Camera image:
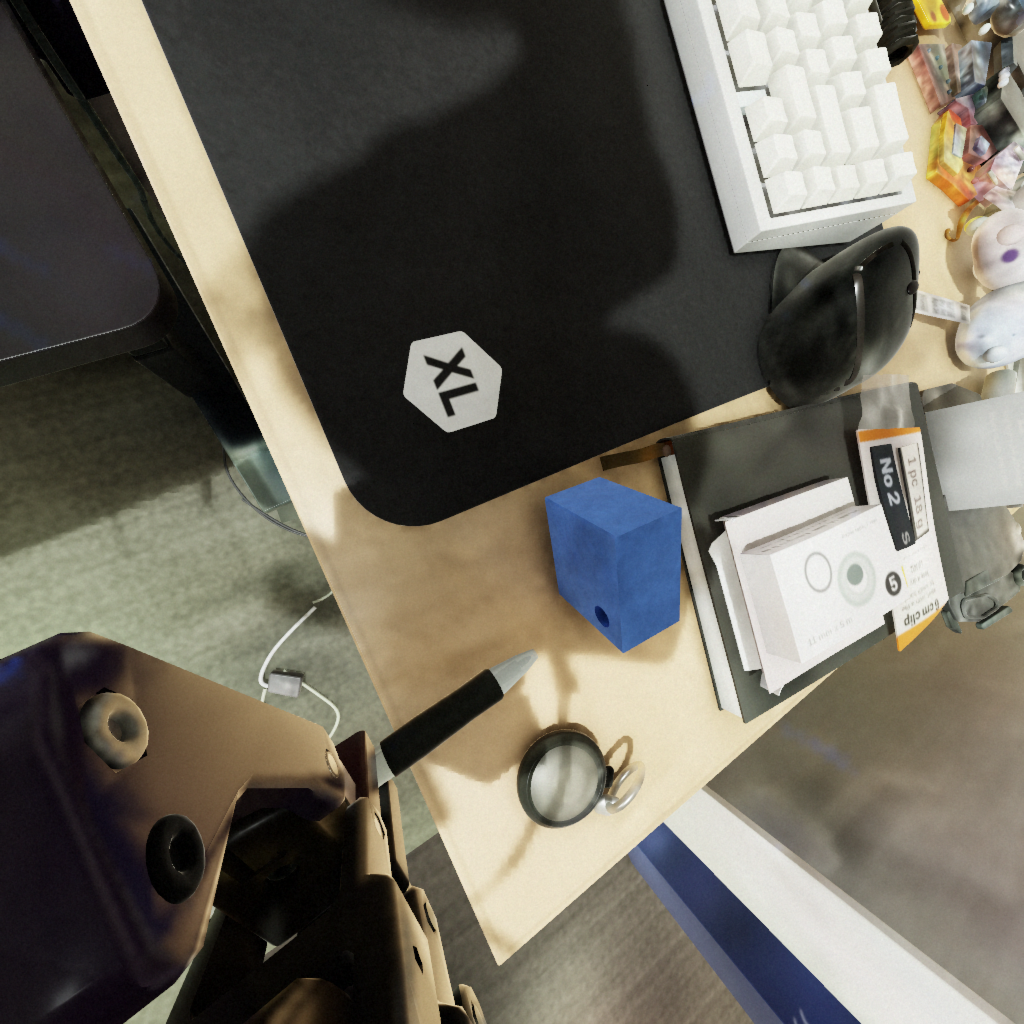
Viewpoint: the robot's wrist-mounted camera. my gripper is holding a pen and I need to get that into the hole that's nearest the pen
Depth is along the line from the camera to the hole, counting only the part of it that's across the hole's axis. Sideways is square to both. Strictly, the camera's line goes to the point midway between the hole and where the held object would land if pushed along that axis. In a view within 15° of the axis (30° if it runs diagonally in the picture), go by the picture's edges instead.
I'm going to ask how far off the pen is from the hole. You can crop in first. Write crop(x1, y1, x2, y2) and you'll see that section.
crop(430, 530, 680, 780)
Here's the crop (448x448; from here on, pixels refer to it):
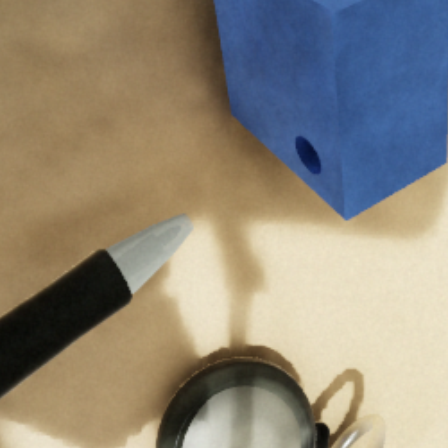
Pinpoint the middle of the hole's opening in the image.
[307, 155]
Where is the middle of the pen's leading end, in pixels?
[188, 221]
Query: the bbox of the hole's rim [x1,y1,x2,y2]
[295, 135, 321, 174]
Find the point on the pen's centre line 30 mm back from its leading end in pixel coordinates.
[57, 315]
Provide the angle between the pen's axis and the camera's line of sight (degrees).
75°
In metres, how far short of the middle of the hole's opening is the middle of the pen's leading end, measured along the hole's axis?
0.029 m
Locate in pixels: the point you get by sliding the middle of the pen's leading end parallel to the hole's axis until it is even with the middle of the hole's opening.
[306, 158]
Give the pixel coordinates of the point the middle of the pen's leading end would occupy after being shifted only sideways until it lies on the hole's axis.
[188, 217]
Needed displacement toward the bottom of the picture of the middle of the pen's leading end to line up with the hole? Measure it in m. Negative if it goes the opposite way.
-0.001
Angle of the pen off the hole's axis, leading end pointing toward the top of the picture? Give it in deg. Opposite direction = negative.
7
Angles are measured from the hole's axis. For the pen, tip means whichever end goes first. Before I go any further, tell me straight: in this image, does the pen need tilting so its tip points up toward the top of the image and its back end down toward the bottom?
No
